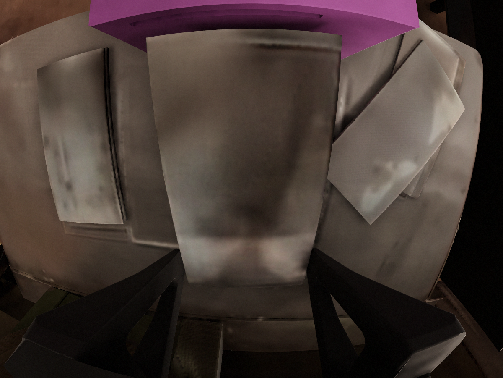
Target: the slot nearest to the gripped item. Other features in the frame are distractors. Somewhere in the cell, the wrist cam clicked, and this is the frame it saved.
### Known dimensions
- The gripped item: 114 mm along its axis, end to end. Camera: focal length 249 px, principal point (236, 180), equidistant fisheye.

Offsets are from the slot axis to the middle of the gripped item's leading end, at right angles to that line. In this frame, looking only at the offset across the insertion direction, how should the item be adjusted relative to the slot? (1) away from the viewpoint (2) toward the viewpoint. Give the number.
1

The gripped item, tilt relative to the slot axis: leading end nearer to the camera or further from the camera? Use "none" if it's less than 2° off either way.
Nearer

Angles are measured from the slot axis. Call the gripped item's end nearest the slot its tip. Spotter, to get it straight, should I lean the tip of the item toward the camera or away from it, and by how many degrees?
Away from the camera, 13°

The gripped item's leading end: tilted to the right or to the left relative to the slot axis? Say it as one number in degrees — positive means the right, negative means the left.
-1

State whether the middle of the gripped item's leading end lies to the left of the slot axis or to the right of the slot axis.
Right

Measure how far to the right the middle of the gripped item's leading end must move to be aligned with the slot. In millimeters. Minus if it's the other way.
-6.1
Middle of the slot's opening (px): (222, 12)
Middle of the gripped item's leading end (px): (243, 29)
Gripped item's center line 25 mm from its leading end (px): (244, 108)
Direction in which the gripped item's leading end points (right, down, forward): [-0.02, -0.86, -0.50]
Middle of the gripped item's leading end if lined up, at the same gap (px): (223, 30)
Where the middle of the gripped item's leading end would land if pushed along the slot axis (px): (243, 10)
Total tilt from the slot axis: 13°
